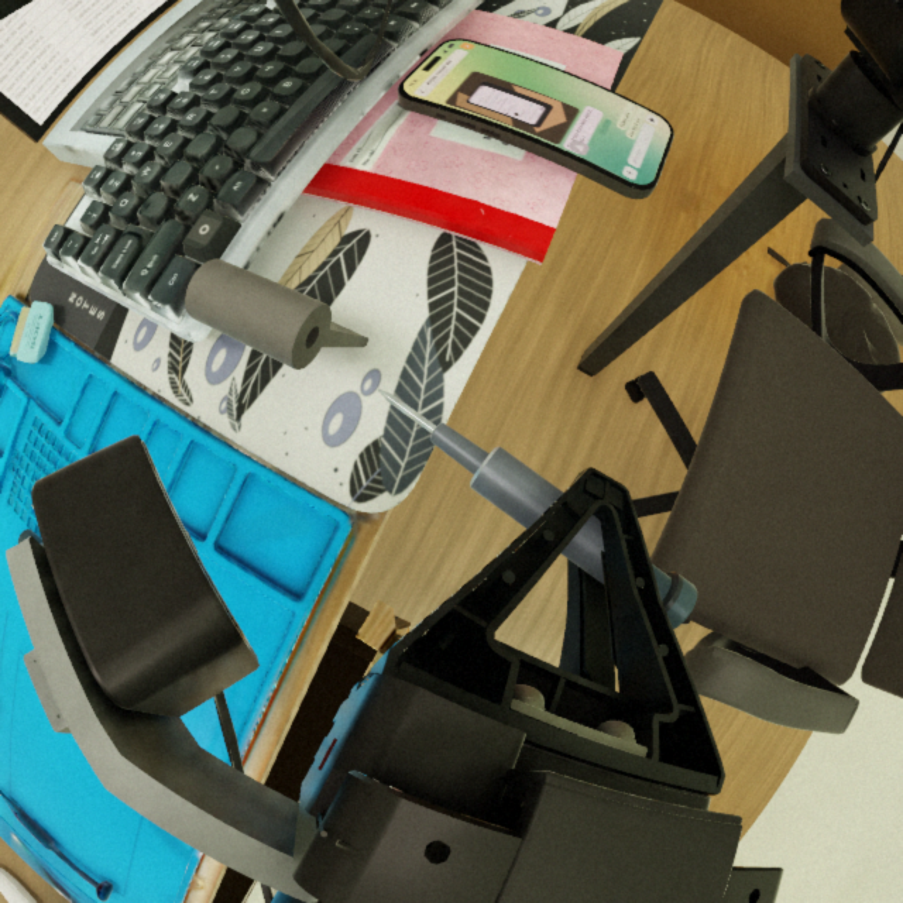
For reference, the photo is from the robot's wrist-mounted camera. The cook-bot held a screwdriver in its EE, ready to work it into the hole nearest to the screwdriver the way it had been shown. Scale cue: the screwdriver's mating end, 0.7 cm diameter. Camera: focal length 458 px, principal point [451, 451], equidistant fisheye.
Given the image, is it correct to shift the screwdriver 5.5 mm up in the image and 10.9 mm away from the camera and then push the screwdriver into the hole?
Not yet. Swing the screwdriver's tail end 9° up in the image and 7° away from the camera, pivoting on its leading end. Then make that move, and push it straight in.

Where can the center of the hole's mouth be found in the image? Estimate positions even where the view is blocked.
[312, 337]

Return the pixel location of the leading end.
[378, 389]

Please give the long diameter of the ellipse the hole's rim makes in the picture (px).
24 px

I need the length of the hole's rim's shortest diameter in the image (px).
9 px

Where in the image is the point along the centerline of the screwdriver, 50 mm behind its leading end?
[525, 496]

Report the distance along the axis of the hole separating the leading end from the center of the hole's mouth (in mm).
30.2 mm

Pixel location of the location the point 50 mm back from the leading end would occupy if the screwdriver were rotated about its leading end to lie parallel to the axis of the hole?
[538, 469]

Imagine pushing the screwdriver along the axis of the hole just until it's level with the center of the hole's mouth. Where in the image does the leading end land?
[291, 347]
